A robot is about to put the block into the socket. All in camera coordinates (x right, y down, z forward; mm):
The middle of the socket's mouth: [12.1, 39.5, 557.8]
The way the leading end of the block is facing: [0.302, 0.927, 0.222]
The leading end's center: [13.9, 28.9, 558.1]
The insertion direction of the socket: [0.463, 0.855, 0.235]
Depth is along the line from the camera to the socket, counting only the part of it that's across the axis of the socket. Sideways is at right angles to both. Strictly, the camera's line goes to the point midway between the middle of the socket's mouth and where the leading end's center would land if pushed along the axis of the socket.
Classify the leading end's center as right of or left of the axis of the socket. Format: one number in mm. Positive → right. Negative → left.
6.7
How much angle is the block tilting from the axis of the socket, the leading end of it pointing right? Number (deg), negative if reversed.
-10
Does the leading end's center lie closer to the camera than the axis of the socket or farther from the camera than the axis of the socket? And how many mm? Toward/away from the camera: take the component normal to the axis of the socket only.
2.2 mm farther
